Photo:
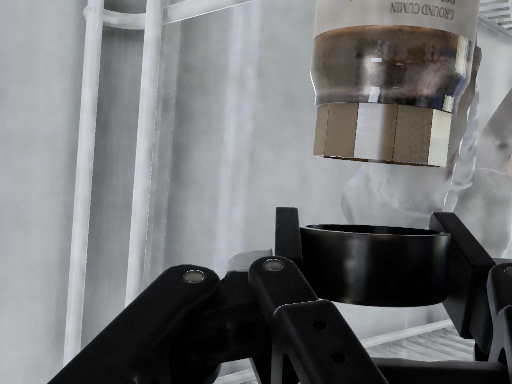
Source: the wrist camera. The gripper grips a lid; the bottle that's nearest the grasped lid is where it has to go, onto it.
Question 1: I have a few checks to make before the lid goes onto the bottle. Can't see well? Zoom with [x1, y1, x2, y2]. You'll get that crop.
[250, 130, 480, 360]
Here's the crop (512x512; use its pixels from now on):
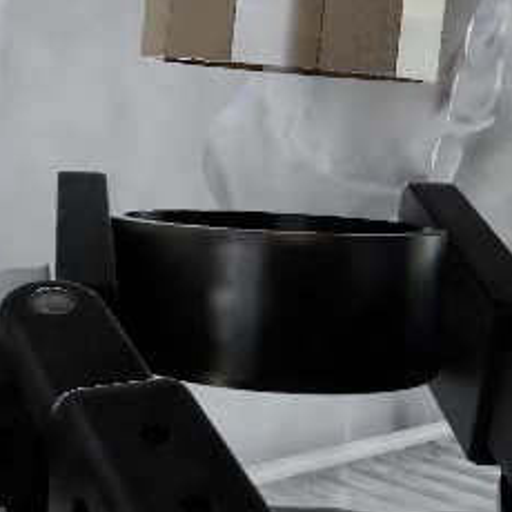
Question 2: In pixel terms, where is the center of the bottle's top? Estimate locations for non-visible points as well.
(285, 71)
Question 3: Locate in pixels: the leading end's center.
(271, 220)
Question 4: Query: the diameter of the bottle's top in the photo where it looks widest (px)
294 px
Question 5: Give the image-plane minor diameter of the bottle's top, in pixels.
11 px
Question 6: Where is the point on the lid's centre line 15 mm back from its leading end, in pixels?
(267, 332)
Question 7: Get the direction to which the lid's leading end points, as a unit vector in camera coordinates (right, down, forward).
[0.04, -1.00, 0.00]
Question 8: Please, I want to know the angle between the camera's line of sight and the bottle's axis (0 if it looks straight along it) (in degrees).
88°
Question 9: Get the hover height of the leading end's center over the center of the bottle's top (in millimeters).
20.0 mm
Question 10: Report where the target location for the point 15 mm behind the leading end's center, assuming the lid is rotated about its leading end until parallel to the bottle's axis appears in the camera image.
(261, 331)
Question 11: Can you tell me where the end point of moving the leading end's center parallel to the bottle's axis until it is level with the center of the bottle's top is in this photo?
(286, 71)
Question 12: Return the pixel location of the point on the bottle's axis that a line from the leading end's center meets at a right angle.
(271, 220)
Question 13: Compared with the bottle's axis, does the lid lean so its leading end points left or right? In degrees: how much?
left, 3°
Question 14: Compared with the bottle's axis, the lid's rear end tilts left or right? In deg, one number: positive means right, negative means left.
+3
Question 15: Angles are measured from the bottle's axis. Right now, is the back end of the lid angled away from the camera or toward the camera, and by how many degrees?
Toward the camera, 2 degrees
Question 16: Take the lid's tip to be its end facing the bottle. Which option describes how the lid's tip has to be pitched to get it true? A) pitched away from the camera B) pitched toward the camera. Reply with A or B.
B
